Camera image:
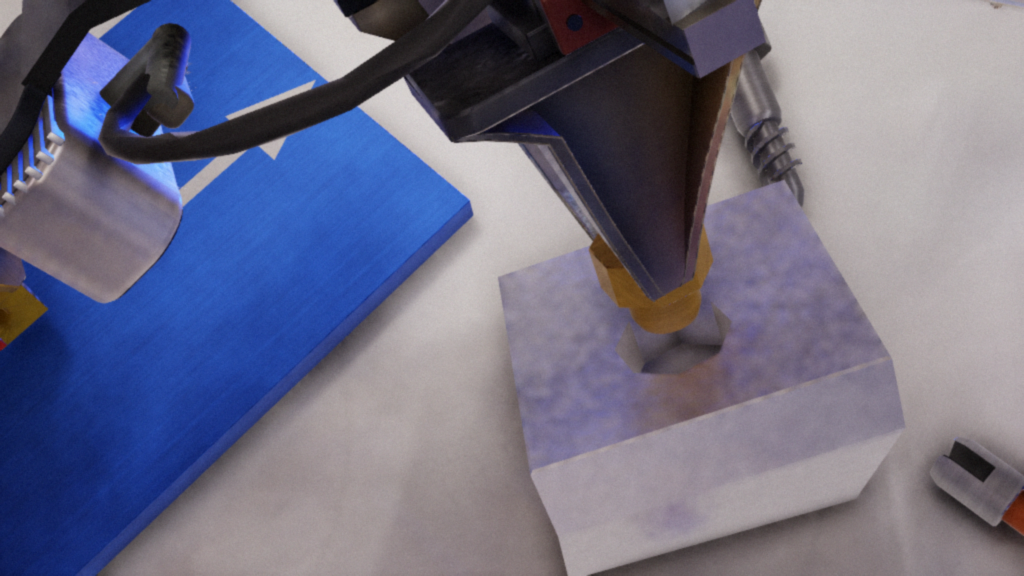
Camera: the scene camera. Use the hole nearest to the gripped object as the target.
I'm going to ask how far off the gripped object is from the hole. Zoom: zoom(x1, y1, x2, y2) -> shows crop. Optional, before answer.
zoom(570, 260, 770, 460)
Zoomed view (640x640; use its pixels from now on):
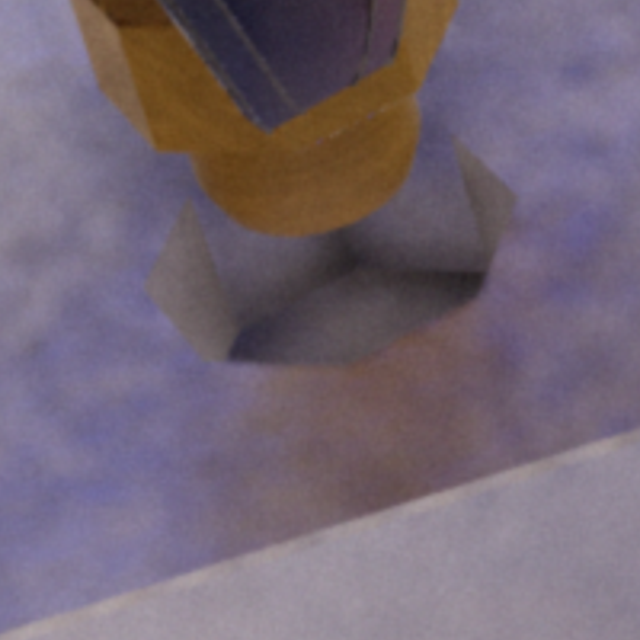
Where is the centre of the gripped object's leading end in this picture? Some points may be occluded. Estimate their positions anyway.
(316, 175)
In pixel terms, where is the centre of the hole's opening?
(328, 242)
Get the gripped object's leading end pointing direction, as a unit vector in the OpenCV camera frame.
[0.30, 0.79, 0.54]
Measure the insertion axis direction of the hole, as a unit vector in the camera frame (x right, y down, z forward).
[0.32, 0.77, 0.55]
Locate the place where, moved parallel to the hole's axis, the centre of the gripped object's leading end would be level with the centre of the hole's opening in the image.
(317, 179)
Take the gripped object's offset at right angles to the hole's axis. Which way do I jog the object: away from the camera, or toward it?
toward
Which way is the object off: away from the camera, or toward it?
away
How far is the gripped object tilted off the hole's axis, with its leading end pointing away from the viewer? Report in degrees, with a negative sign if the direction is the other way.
-1
